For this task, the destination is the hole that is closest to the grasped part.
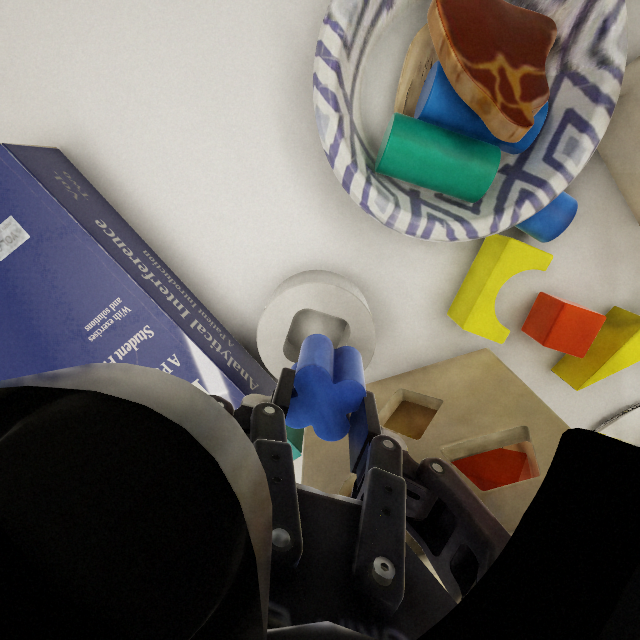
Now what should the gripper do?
Swing the grasped part's rear end 2° to the right, pivoting on its leading end. Twist it 5° anticlockwise, as seen from its rear end. Shift the grasped part 5 mm to the left and 8 mm nearer to the camera. Then guide it straight in.

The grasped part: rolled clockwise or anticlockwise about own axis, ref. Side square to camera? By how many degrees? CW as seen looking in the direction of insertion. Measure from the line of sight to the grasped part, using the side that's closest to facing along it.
21° clockwise

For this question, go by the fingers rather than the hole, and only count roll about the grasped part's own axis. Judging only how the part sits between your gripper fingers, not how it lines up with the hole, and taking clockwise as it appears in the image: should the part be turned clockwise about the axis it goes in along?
No

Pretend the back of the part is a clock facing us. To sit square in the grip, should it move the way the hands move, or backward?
It should move backward, 7°.

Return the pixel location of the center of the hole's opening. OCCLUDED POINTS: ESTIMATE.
[316, 340]

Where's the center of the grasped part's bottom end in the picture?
[325, 367]

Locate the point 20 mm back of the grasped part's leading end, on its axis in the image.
[324, 384]

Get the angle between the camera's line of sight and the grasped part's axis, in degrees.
27

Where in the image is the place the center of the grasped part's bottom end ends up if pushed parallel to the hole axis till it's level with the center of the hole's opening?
[324, 353]

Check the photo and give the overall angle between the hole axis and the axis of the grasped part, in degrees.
2
